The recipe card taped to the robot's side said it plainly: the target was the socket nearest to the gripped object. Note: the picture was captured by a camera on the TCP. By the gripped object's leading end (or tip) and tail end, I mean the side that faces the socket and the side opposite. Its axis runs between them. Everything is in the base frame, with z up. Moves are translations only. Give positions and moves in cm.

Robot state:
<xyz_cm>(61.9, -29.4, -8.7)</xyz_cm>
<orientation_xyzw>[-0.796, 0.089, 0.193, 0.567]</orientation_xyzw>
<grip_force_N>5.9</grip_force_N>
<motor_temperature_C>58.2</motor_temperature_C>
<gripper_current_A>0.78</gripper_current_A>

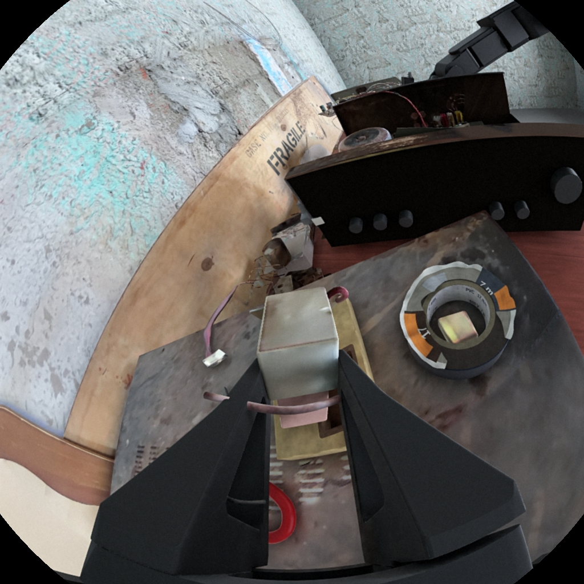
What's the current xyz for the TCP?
(61.9, -29.4, -8.7)
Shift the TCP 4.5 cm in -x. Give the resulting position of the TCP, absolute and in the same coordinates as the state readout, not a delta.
(57.4, -29.4, -8.7)
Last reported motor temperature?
58.2 C
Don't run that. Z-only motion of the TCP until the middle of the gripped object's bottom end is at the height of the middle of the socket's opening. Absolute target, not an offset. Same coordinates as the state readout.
(61.9, -29.4, -9.7)
